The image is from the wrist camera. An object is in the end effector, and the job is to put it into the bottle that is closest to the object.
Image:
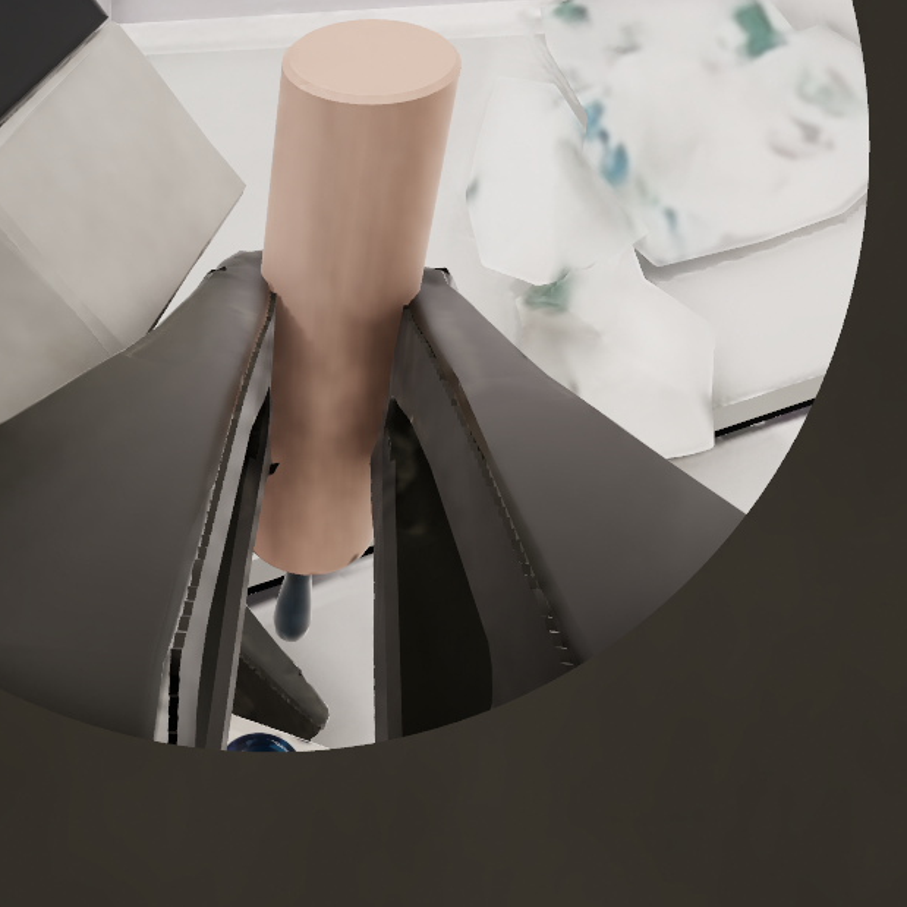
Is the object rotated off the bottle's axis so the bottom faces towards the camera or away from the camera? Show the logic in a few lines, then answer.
If it were straight, the object would be seen about 36° from end-on
It's seen about 30° from end-on
Its top leans 36 - 30 = 6° towards the camera, so its bottom points away from the camera
So: away
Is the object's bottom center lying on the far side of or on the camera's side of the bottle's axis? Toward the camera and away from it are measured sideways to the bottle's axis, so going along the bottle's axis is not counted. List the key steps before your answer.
Bottom at (290, 630), bottle at (260, 769)
Gap along the axis ≈ 12.3 mm
Pushed straight in, it lands at (282, 685)
Its miss has a component of 86.3 px away from the camera
Scale that way ≈ 6.91 px/mm
Offset = 86.3 / 6.91 = 12.5 mm
So: far side
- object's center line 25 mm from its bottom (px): (306, 516)
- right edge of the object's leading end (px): (308, 633)
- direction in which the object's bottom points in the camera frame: [-0.10, 0.67, 0.74]
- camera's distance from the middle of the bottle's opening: 16.2 cm
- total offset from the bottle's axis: 12.6 mm
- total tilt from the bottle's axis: 6°
